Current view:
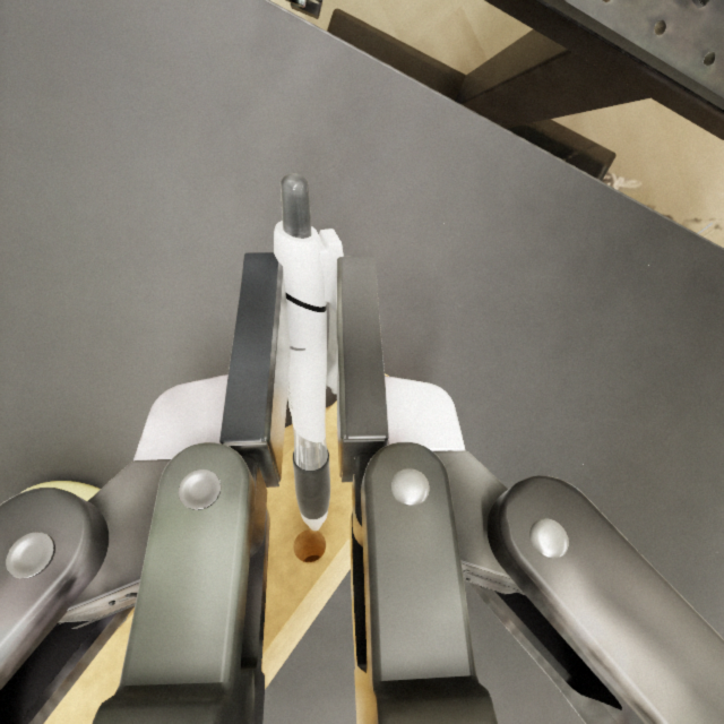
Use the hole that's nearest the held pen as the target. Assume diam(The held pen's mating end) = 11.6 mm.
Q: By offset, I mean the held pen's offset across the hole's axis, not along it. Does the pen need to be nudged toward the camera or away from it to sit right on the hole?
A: Toward it

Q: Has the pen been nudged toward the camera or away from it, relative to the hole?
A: Away from it

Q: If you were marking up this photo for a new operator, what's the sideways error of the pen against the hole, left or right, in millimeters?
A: Right, 3.1 mm

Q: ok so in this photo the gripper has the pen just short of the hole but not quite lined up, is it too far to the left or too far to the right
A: too far to the right

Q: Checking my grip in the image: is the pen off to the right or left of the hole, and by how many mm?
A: Right, 3.1 mm
